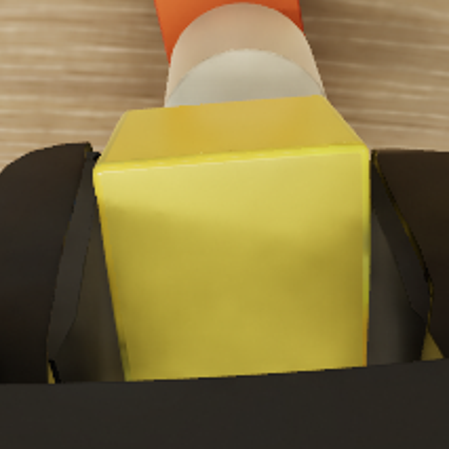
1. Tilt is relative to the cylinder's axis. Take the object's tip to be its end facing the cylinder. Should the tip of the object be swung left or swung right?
It should be swung right.
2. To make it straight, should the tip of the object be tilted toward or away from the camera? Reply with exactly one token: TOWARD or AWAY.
TOWARD
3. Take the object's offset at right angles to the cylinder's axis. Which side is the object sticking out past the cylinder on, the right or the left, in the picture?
left
